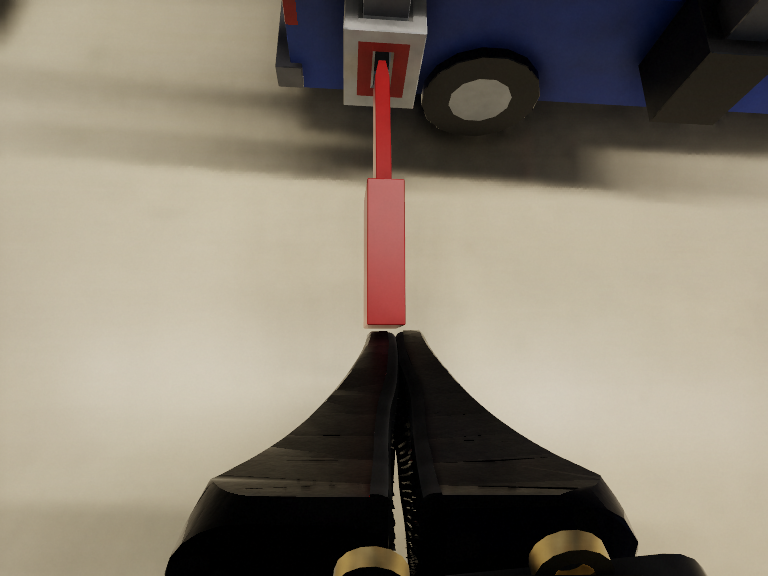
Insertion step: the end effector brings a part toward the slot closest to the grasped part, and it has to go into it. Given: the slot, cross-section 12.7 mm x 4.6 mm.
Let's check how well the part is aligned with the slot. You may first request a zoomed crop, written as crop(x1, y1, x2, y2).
crop(270, 0, 480, 210)
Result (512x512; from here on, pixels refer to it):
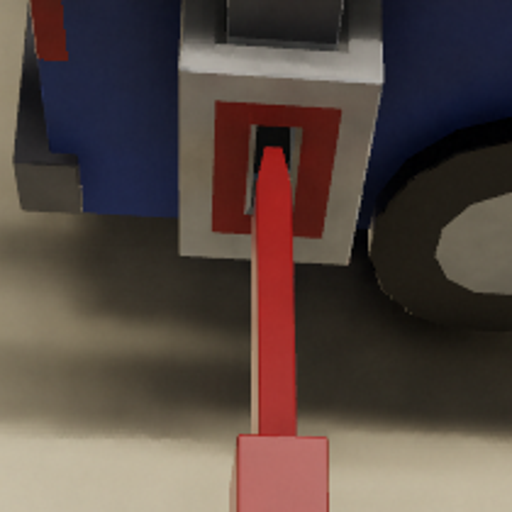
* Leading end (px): [271, 160]
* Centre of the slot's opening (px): [272, 173]
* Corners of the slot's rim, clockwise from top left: [255, 128], [299, 131], [288, 213], [247, 210]
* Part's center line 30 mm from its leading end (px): [271, 416]
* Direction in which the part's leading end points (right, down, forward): [0.00, -0.99, 0.13]
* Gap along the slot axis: 3.1 mm
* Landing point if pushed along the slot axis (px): [271, 138]
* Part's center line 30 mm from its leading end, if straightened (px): [266, 391]
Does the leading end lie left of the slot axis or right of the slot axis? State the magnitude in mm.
Left, 0.2 mm
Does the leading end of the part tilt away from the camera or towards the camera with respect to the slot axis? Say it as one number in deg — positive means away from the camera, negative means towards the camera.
-11
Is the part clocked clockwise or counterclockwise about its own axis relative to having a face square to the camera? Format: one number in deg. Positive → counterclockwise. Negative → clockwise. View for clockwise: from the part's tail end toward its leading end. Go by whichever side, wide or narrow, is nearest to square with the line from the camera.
-5
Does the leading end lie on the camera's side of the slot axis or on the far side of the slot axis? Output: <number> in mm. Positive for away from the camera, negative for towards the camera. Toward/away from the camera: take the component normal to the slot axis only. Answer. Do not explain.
-5.4
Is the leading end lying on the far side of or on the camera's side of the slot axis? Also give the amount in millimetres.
Camera's side, 5.4 mm
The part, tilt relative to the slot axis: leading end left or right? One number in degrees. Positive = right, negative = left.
-1
